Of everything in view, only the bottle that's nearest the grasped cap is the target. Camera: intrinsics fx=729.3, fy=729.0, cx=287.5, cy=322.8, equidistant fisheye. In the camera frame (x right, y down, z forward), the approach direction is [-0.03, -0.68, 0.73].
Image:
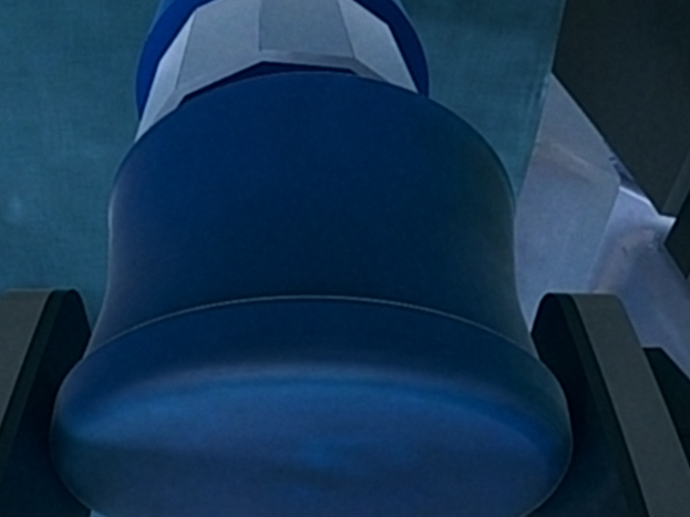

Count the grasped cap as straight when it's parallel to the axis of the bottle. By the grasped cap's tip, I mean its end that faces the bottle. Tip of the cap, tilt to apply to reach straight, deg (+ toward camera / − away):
-13°
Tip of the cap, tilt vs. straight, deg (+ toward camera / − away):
13°
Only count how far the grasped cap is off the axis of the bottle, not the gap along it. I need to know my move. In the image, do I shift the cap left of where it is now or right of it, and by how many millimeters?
Left of it, 2 mm
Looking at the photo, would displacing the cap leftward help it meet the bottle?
Yes
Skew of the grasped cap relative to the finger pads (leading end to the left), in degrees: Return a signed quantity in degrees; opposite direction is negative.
0
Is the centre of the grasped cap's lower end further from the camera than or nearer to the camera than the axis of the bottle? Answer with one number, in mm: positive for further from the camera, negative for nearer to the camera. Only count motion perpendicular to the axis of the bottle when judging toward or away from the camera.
0
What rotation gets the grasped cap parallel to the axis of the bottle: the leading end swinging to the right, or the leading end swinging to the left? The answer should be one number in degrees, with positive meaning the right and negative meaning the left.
-4
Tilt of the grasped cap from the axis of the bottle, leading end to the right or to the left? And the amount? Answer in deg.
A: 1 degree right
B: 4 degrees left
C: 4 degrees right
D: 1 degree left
C
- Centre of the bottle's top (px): (288, 199)
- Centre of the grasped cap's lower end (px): (311, 233)
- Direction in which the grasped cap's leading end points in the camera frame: [0.02, -0.83, 0.56]
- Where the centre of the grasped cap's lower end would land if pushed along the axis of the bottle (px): (308, 201)
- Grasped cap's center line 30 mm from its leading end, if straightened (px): (331, 440)
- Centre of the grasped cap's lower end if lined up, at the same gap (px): (290, 231)
